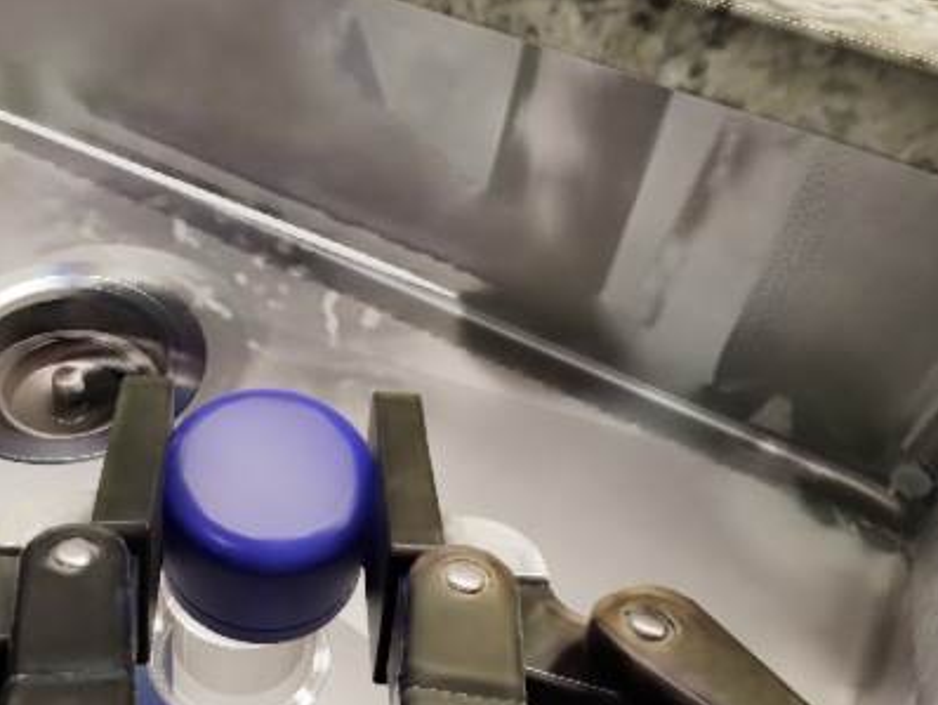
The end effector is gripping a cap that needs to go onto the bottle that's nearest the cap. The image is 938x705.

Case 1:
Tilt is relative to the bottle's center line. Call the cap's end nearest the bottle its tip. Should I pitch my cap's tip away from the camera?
No.

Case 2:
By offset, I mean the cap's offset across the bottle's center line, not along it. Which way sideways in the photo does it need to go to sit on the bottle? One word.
left
